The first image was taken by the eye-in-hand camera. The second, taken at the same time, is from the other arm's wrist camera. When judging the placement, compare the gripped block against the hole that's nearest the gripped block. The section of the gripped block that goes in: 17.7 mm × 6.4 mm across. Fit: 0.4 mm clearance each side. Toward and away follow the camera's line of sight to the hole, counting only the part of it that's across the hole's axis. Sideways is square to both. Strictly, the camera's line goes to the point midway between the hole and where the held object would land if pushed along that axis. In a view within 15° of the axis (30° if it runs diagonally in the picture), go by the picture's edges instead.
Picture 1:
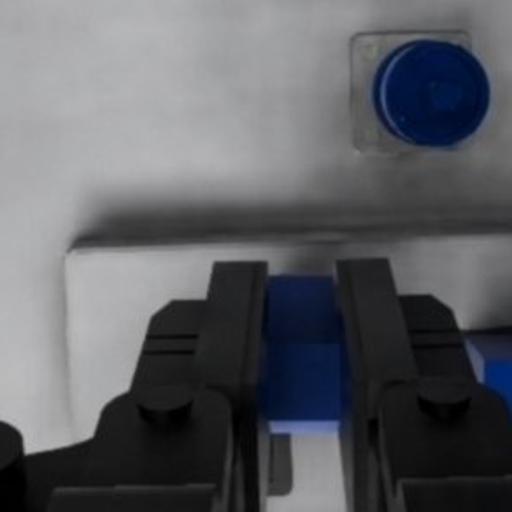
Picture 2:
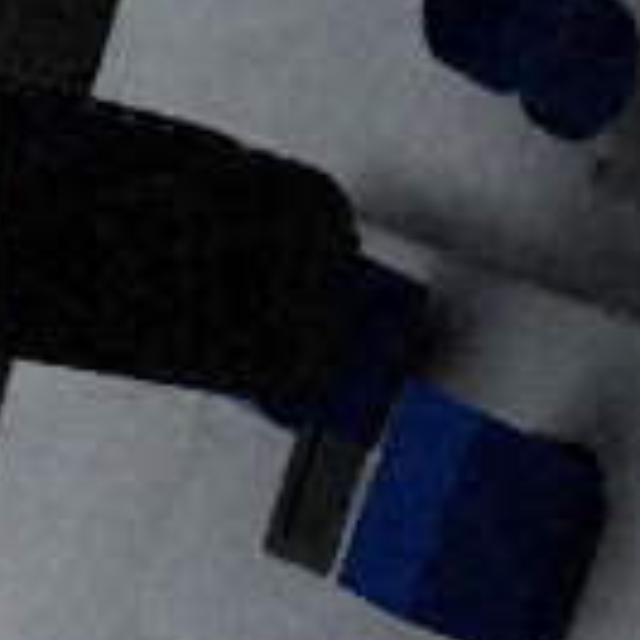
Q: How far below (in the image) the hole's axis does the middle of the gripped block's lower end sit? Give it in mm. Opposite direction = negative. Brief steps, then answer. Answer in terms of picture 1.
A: Leading end at [301, 336], hole at [246, 415]
Gap along the axis ≈ 2.5 mm
Pushed straight in, it lands at [301, 332]
Its miss has a component of 82.4 px up in the image
Scale that way ≈ 7.0 px/mm
Offset = 82.4 / 7.0 = 11.8 mm
So: -11.8
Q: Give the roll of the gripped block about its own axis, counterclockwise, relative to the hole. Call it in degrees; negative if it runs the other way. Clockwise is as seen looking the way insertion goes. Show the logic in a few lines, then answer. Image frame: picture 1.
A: Across its leading end, its midline runs from [278, 336] to [324, 336]
Matched to the hole, that would run from [278, 336] to [324, 335]
So it's rolled about 1° clockwise
So: -1
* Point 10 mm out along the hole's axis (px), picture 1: [245, 435]
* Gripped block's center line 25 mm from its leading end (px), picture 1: [303, 380]
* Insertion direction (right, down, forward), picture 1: [-0.06, -0.05, 1.00]
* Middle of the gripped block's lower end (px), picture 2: [385, 362]
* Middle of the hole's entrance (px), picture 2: [327, 458]
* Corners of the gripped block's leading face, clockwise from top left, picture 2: [395, 271], [431, 286], [375, 453], [341, 436]
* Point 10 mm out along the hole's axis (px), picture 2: [244, 423]
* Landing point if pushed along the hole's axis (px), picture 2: [405, 371]
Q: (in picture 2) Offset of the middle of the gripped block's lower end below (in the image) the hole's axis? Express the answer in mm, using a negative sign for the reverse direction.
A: -11.6
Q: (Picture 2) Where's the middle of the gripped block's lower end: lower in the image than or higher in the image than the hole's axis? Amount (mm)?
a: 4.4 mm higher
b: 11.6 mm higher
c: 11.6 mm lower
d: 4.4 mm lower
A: b
